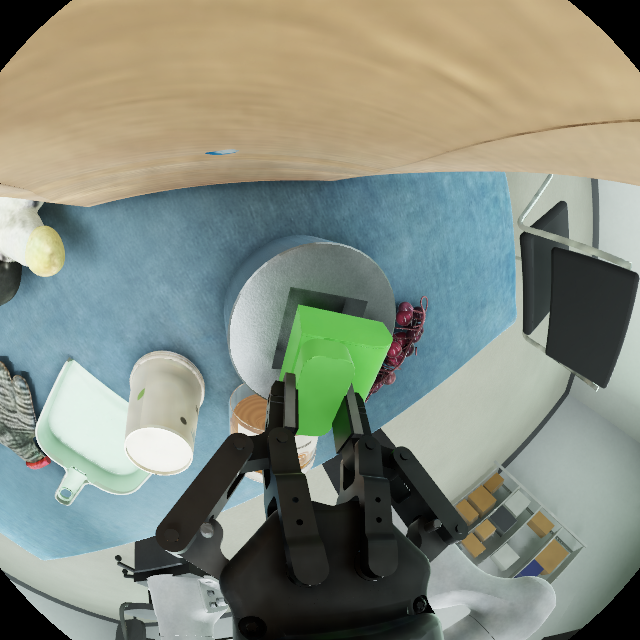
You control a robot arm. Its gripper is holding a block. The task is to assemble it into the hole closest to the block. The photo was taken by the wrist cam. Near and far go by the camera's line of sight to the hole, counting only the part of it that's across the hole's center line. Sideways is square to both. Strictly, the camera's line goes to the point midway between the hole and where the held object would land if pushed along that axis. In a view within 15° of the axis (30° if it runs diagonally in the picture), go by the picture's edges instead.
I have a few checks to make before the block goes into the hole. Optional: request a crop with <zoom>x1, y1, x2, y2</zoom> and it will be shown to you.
<zoom>230, 260, 440, 470</zoom>
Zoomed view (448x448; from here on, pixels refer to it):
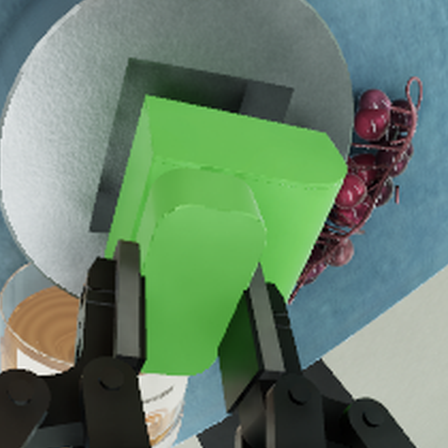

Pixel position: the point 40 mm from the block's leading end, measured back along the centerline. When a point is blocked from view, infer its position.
(233, 271)

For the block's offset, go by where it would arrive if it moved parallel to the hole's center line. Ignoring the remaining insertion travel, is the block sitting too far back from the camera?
Yes.

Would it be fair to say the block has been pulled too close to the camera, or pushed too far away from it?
pushed

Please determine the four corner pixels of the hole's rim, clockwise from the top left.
(128, 57), (294, 87), (244, 240), (88, 232)

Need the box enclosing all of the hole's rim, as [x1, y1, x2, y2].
[88, 57, 294, 240]

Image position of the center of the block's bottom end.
(212, 195)

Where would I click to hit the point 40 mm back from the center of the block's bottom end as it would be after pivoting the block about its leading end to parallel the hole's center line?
(267, 258)

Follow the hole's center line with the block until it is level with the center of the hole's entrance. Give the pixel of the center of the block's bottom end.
(198, 179)

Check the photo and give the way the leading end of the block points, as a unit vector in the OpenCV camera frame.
[-0.12, -0.44, 0.89]

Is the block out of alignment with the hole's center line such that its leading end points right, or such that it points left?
right

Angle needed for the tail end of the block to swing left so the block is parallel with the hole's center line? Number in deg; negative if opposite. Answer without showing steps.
-14

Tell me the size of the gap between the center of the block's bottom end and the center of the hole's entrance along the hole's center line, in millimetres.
12.5 mm

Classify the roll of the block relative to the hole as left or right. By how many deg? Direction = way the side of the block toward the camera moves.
left, 1°

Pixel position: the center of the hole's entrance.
(193, 159)
